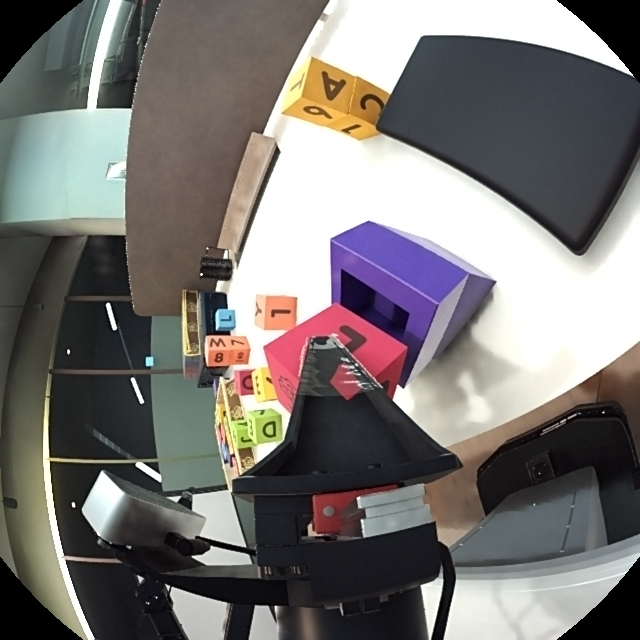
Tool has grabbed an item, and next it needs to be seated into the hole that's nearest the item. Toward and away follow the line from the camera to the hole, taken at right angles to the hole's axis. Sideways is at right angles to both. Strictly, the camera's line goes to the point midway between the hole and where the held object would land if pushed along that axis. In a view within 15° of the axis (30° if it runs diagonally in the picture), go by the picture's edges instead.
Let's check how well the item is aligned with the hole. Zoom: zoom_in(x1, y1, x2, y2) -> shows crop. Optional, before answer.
zoom_in(290, 230, 510, 450)
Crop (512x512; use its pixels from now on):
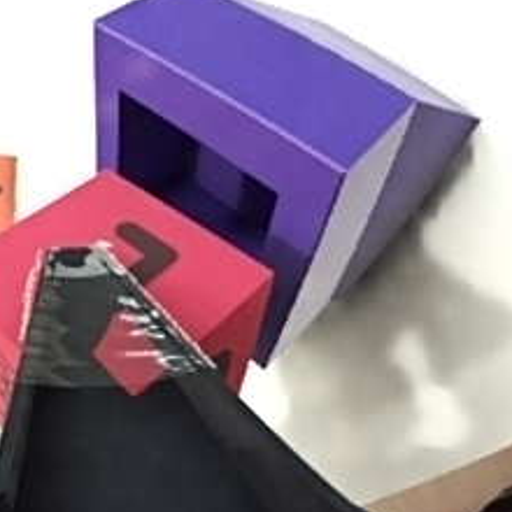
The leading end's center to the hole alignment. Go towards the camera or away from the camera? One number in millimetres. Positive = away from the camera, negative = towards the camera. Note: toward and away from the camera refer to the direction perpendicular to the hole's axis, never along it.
+1
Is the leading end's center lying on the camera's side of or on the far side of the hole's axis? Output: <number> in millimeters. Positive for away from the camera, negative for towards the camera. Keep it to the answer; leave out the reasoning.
-1
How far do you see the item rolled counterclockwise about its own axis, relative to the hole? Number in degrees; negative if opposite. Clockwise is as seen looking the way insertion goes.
+5.7
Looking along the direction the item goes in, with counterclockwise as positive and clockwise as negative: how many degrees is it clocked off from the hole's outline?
5.7°
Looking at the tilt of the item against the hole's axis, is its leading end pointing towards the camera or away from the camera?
away
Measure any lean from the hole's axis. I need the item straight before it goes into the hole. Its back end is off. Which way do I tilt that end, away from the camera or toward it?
Away from the camera.
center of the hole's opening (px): [184, 208]
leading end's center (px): [176, 290]
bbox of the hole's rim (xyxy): [116, 88, 279, 317]
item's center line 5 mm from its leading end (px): [163, 301]
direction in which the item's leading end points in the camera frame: [0.74, -0.46, 0.48]
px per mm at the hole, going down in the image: 3.8
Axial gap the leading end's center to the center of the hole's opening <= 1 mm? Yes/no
no
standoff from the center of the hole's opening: 17 mm
